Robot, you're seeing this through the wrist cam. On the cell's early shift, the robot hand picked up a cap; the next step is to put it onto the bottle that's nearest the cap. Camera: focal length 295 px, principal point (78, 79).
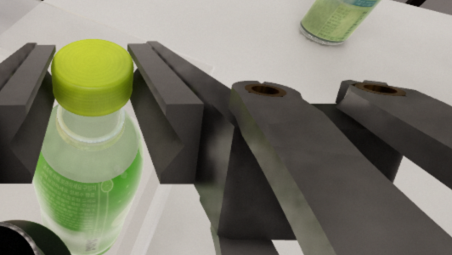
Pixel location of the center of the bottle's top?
(92, 96)

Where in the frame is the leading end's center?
(92, 86)

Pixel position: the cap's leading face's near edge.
(89, 116)

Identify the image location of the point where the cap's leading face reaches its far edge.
(94, 62)

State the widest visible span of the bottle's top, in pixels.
62

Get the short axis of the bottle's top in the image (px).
48

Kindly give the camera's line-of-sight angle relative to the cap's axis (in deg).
46

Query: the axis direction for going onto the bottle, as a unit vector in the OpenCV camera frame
[-0.02, 0.67, 0.74]

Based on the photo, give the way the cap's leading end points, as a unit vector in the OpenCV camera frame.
[0.04, 0.74, 0.67]

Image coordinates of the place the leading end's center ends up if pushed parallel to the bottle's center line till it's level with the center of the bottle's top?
(91, 101)

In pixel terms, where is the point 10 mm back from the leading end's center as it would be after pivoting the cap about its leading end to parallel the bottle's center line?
(93, 68)

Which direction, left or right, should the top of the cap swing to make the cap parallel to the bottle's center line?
right

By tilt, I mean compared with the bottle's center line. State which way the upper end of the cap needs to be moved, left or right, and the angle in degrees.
Right, 4 degrees

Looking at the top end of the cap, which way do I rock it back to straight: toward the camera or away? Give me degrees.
Toward the camera, 6°

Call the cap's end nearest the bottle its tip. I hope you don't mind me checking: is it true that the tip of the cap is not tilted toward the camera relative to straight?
No

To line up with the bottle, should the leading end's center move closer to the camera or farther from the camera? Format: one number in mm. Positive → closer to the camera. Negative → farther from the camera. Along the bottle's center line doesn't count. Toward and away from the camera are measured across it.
-2.7

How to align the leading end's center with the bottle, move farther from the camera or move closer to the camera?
farther
